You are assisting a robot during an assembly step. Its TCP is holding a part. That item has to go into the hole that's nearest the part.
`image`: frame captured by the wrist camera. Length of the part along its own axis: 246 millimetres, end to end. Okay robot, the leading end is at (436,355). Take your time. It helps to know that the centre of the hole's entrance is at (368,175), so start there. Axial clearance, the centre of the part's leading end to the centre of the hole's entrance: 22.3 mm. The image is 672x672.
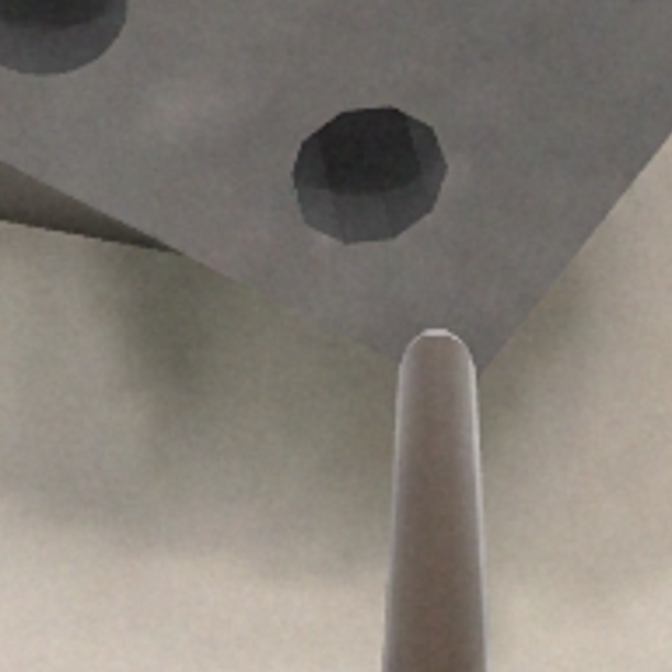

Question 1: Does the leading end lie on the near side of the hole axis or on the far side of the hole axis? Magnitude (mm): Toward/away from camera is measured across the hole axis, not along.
1.5 mm to the near side

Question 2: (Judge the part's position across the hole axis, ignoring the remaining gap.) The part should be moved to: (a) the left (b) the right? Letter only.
a

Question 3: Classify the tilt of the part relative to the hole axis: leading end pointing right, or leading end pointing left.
Right

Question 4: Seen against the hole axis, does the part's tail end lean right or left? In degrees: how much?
6.0° left

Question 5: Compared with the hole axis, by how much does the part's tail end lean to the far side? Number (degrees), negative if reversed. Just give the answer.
-13.0

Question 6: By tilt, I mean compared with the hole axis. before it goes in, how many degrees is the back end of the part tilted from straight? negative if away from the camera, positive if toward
+13.0°

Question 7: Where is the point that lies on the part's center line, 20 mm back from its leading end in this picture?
(437,510)

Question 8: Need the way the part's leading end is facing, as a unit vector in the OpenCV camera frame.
[-0.02, -0.28, 0.96]

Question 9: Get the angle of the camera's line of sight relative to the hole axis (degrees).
31.9

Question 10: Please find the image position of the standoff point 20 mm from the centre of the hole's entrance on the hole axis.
(417,358)

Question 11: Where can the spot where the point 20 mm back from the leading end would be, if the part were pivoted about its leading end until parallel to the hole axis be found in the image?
(498,575)

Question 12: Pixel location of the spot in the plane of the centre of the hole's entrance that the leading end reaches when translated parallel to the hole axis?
(379,151)
